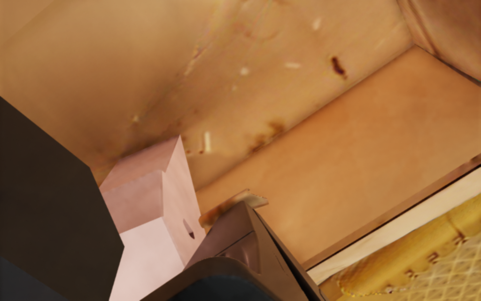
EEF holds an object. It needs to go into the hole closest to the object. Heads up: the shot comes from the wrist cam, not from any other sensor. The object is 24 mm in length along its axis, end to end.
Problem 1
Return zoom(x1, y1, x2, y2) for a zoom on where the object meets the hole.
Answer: zoom(150, 140, 310, 300)
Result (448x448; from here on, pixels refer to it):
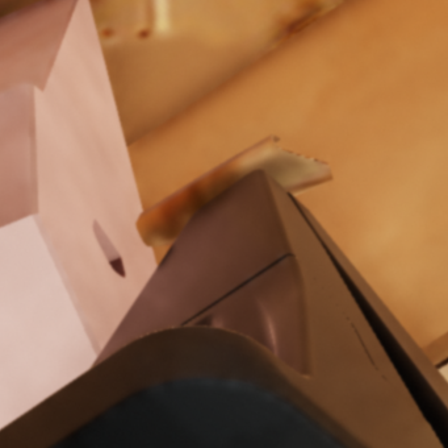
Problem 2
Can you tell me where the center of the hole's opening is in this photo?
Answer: x=109, y=251
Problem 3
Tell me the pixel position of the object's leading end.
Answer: x=140, y=231
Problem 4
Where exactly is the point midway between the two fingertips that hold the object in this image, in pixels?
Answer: x=256, y=203
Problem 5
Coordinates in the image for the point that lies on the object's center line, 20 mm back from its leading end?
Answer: x=293, y=167
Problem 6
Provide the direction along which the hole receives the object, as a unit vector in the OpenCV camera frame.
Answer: [-0.92, 0.38, 0.10]
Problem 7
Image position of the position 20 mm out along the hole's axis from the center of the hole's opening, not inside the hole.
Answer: x=264, y=188
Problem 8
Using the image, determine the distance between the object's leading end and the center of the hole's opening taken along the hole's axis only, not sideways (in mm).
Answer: 4.4 mm
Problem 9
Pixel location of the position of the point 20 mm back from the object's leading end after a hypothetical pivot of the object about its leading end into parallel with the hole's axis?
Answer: x=297, y=168
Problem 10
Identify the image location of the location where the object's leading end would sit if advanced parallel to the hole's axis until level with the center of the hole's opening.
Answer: x=106, y=245
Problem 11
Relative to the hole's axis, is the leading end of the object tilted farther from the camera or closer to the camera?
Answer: farther
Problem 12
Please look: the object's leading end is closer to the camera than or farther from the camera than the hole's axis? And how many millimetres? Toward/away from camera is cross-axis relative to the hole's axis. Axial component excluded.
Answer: closer, 0.1 mm
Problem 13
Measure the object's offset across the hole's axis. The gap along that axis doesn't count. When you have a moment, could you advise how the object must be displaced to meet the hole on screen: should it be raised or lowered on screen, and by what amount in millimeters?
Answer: Lowered, 0.8 mm
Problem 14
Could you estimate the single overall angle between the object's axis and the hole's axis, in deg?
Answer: 5.8°
